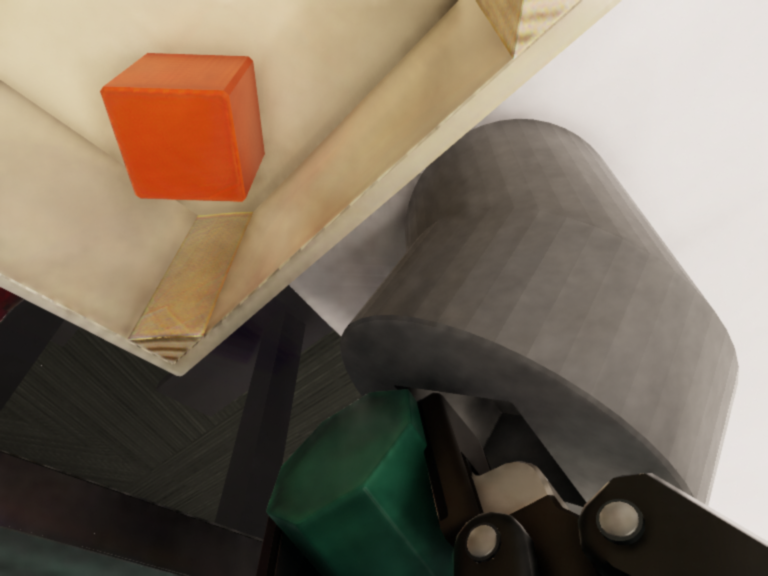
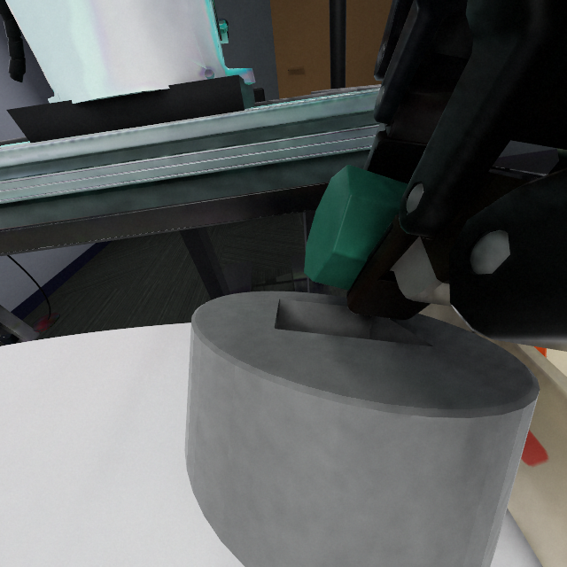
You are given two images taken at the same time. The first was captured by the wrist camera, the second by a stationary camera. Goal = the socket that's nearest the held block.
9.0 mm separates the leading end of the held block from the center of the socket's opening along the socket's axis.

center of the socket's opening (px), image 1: (486, 443)
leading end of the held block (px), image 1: (432, 449)
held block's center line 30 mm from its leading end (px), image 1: (357, 555)
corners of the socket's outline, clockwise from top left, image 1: (392, 384), (511, 402), (593, 511), (470, 471)
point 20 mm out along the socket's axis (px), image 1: (449, 515)
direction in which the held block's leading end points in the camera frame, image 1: [0.59, -0.56, 0.57]
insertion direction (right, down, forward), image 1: [0.54, -0.69, 0.48]
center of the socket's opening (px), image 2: (336, 316)
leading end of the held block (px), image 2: (357, 290)
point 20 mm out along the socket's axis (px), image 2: (344, 258)
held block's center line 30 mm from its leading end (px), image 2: (385, 208)
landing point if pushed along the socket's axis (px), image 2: (354, 313)
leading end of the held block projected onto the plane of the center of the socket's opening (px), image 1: (449, 419)

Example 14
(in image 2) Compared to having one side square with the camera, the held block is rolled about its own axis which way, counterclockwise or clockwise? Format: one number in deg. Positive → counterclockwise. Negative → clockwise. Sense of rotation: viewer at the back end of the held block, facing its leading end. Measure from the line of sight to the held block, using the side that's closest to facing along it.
26

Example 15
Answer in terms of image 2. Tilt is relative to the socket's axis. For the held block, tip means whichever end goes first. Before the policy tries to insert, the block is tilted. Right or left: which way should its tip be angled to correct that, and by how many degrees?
Right, 10 degrees

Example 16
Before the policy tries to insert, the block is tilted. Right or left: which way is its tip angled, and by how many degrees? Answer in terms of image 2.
Left, 10 degrees

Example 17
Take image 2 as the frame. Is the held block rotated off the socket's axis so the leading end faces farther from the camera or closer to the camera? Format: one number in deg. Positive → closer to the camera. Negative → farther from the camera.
-1

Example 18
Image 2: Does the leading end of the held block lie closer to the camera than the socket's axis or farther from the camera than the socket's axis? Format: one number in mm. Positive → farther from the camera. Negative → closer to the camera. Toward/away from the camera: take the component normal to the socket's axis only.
9

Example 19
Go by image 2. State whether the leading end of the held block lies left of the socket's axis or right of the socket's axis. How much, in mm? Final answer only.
right, 6 mm

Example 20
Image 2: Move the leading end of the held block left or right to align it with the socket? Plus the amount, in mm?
left, 6 mm

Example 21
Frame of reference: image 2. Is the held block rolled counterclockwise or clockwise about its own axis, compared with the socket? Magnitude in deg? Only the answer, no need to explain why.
counterclockwise, 7 degrees

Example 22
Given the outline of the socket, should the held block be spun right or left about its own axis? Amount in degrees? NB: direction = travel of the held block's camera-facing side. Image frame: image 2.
left, 7 degrees
